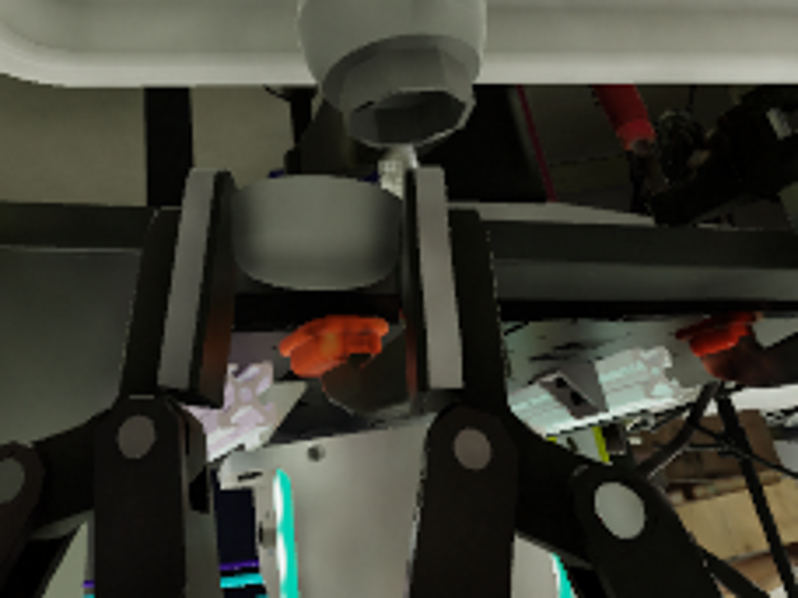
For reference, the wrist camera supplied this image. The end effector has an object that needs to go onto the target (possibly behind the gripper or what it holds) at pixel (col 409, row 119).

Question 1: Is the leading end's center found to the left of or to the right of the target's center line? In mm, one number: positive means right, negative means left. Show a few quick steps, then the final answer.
Leading end at (316, 205), target at (409, 119)
Gap along the axis ≈ 14.3 mm
Pushed straight on, it lands at (308, 135)
Its miss has a component of 102.9 px left
Scale that way ≈ 5.27 px/mm
Offset = 102.9 / 5.27 = 19.5 mm
So: -19.5
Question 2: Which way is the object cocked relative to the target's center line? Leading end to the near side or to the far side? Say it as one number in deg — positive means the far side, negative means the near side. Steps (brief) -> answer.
Leading end at (316, 205)
10 mm back along its center line: (315, 261)
If it were straight, that would be at (323, 260)
The difference has a component of 0.8 px to the far side
At about 1.84 px/mm, that's 0.8 / 1.84 = 0.4 mm
Its tail end leans asin(0.4 / 10) = 2° that way, so its leading end points to the near side
So: -2
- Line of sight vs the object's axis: 72°
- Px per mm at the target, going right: 5.3
